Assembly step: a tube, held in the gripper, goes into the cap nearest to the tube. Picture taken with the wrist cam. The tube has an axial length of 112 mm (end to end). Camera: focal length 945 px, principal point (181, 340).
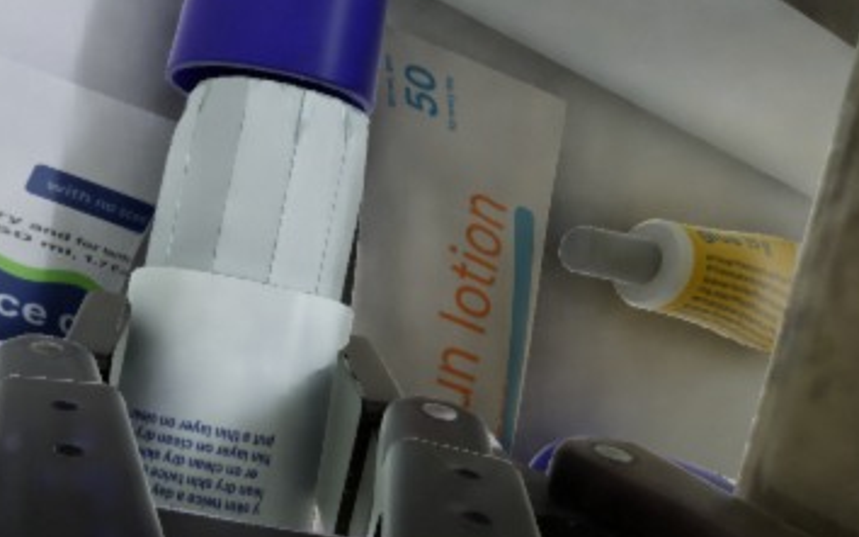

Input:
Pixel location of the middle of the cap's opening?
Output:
(267, 95)
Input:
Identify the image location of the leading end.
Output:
(276, 112)
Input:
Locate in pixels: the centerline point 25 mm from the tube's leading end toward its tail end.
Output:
(245, 262)
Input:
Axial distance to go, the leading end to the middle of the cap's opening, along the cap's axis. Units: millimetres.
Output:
4 mm
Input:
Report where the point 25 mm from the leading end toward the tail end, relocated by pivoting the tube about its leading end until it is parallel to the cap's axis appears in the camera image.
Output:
(244, 263)
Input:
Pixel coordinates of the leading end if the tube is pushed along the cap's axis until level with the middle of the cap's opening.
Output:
(281, 86)
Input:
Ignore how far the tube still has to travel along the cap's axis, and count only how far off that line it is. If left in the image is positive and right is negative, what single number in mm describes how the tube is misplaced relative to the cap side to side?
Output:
-2 mm
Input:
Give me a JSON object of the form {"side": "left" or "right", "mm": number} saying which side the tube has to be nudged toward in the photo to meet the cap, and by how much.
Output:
{"side": "left", "mm": 2}
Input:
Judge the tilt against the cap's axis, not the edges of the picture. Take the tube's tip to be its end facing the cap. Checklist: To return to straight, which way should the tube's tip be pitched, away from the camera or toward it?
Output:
The tip should be pitched 4.7° toward the camera.
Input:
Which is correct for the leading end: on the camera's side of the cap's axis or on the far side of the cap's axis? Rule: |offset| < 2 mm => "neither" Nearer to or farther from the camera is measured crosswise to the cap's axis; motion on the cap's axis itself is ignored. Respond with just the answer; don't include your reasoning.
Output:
Camera's side
